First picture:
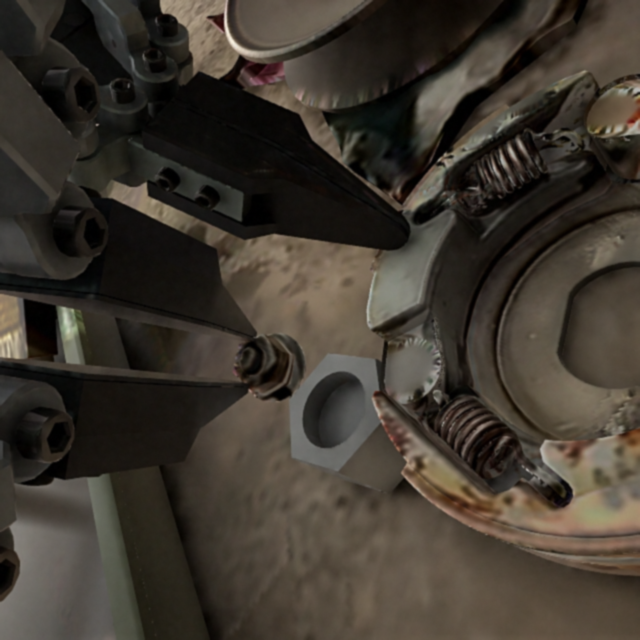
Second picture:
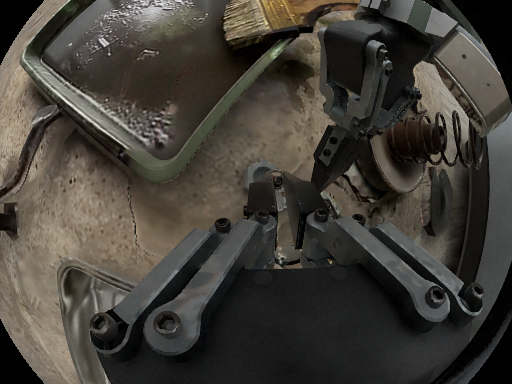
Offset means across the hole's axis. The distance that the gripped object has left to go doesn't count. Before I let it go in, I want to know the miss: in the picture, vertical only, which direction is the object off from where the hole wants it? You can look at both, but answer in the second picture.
Down

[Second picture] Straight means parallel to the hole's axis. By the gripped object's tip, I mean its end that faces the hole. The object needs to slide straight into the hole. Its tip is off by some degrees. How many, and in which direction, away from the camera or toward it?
13 degrees, away from the camera.

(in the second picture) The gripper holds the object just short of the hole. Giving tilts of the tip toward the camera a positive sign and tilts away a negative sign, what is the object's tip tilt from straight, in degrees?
-13°

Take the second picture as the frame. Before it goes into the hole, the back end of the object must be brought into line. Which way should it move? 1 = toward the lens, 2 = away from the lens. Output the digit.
2

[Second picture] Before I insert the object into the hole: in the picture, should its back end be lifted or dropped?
Lifted

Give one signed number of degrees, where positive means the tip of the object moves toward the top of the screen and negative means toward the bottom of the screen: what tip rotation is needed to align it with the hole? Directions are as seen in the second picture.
-17

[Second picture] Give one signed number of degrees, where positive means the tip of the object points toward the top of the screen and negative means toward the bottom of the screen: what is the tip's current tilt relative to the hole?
17

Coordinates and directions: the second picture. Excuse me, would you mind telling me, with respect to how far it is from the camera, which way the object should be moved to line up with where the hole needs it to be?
Nearer the camera

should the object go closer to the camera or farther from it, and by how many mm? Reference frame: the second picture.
closer to the camera, 1.4 mm
